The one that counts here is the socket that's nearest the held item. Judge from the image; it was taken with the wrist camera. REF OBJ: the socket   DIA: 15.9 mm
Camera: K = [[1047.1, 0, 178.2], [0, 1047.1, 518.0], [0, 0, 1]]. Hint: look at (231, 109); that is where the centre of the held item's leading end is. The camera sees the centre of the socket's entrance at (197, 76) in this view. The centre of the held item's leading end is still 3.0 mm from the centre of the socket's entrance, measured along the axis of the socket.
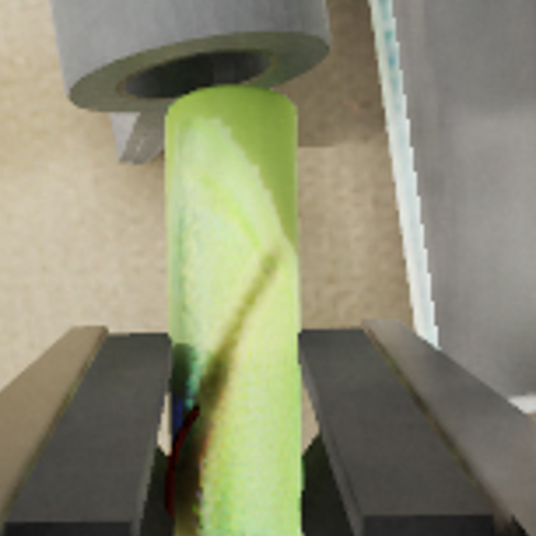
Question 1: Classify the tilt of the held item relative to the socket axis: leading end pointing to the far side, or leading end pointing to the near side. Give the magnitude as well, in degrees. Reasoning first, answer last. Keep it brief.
If it were straight, the held item would be seen about 78° from end-on
It's seen about 68° from end-on
Its rear end leans 78 - 68 = 10° to the near side, so its leading end points to the far side
So: Far side, 10°

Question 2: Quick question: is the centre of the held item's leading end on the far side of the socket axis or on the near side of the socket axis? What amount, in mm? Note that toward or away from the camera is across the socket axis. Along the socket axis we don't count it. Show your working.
Leading end at (231, 109), socket at (197, 76)
Gap along the axis ≈ 3.0 mm
Pushed straight in, it lands at (226, 81)
Its miss has a component of 10.8 px to the far side
Scale that way ≈ 2.25 px/mm
Offset = 10.8 / 2.25 = 4.8 mm
So: Far side, 4.8 mm

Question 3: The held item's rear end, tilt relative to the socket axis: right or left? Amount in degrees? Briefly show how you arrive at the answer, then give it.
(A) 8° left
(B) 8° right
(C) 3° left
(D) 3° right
Leading end at (231, 109)
30 mm back along its center line: (234, 375)
If it were straight, that would be at (270, 375)
The difference has a component of 35.5 px left
At about 8.76 px/mm, that's 35.5 / 8.76 = 4.1 mm
Its rear end leans asin(4.1 / 30) = 8° that way, so its leading end points right
So: A

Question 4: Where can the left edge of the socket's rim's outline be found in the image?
(124, 90)

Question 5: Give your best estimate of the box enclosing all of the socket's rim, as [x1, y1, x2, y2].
[124, 52, 270, 98]

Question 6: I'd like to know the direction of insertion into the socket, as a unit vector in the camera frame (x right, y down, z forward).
[-0.16, -0.97, -0.15]

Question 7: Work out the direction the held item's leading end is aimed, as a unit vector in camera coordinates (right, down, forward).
[-0.01, -1.00, 0.02]

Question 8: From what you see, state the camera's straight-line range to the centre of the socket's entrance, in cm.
12.3 cm
